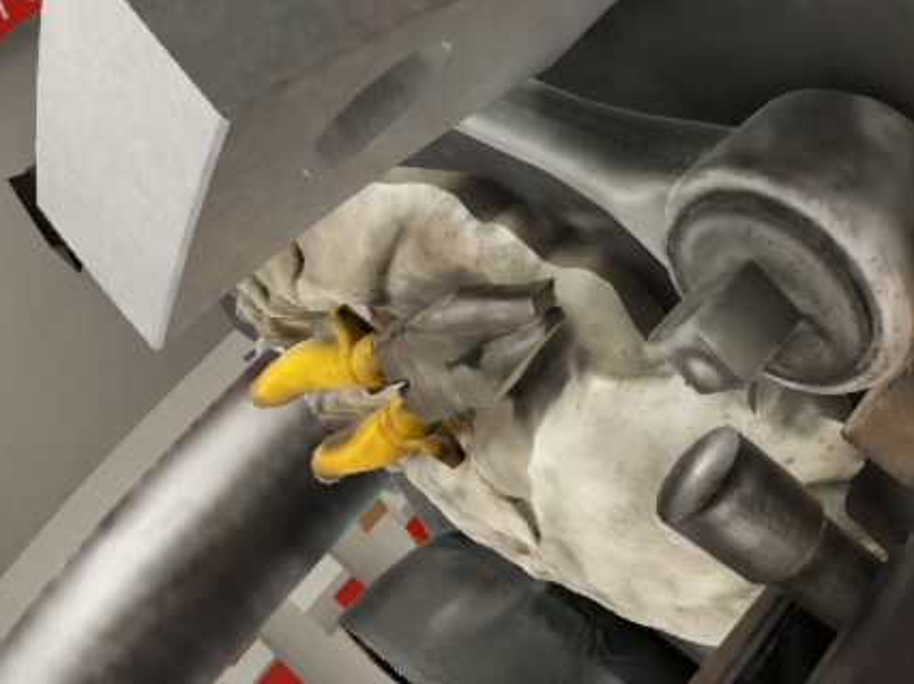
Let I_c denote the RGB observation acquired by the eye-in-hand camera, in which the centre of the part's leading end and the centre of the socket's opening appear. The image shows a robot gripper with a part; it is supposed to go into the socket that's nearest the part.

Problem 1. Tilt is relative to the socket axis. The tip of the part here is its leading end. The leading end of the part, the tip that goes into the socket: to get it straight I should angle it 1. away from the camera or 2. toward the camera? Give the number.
1
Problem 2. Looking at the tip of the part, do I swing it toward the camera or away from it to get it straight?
Away
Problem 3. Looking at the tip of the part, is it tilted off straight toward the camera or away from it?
Toward
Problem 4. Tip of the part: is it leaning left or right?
Left.
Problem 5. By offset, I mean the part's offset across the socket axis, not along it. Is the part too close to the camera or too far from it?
Too far
